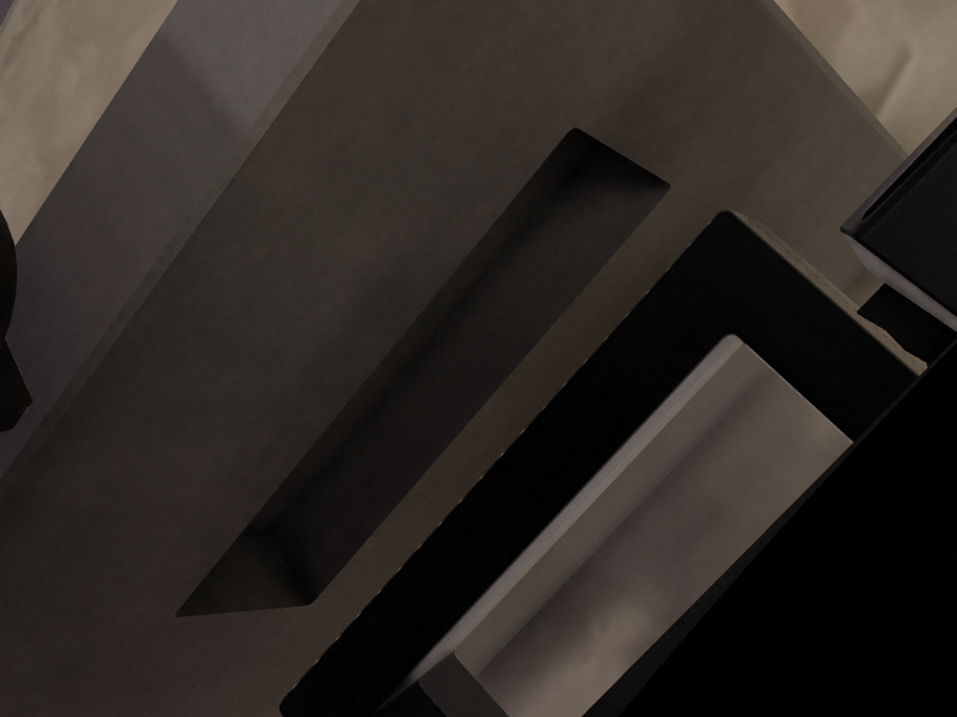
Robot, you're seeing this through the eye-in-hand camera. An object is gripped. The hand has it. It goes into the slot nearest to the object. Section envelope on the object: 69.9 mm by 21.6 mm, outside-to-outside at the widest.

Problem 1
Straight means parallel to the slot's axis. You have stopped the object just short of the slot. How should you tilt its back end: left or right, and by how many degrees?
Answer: Left, 7°

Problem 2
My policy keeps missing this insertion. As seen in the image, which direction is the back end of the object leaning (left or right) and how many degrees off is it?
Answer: Right, 7 degrees

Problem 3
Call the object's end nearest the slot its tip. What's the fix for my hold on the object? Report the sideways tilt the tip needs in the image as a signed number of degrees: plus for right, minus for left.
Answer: 7°

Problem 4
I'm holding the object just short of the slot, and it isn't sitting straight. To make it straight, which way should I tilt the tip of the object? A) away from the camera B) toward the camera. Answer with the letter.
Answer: A

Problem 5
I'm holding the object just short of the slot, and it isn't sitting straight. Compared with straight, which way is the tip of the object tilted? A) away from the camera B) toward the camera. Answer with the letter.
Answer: B

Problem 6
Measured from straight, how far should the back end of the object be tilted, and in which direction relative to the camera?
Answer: 15°, toward the camera

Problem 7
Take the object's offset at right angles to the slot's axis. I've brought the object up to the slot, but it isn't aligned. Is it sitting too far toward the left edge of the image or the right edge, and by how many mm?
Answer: The right edge, 4.4 mm

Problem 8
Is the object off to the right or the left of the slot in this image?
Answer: The right

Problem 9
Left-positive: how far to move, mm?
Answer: 4.4 mm
